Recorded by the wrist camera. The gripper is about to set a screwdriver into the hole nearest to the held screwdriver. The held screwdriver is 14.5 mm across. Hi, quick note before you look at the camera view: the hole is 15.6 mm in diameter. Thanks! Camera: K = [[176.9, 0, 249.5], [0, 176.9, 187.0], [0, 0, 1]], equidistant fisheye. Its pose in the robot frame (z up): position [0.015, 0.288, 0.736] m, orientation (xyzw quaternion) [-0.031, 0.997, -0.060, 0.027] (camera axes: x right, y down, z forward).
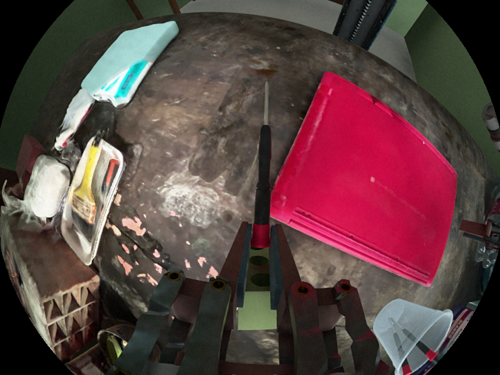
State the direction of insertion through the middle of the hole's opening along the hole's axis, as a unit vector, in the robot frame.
[0.00, 0.97, -0.23]
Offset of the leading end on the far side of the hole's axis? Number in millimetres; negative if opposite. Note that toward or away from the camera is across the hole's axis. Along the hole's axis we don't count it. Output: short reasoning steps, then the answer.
Leading end at [260, 245], hole at [258, 260]
Gap along the axis ≈ 17.2 mm
Pushed straight in, it lands at [258, 265]
Its miss has a component of 5.0 px toward the camera
Scale that way ≈ 0.65 px/mm
Offset = 5.0 / 0.65 = 7.7 mm
Answer: -7.7
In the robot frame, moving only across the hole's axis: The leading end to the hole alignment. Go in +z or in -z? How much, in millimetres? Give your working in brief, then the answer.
Move right ≈ -0.2 mm, along [-1.00, 0.01, 0.02]
Move away from the camera ≈ 7.7 mm, along [-0.02, -0.23, -0.97]
z: -0.2 × 0.02 + 7.7 × -0.97 = -7.5 mm
Answer: -z, 7.5 mm
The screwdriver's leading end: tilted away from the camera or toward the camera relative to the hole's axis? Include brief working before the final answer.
If it were straight, the screwdriver would be seen about 65° from end-on
It's seen about 72° from end-on
Its rear end leans 72 - 65 = 7° away from the camera, so its leading end points toward the camera
Answer: toward
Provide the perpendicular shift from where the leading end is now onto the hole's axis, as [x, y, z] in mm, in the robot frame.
[0.0, -1.8, -7.5]
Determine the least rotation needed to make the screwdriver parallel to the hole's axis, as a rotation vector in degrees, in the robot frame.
[-7, 0, -1]
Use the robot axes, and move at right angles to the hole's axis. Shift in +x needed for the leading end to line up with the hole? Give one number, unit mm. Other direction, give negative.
0.0
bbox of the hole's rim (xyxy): [248, 255, 268, 265]
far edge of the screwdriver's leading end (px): [260, 242]
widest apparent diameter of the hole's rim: 20 px
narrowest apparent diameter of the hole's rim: 10 px
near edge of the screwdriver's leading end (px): [259, 248]
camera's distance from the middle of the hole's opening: 14.2 cm
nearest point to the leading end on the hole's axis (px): [260, 240]
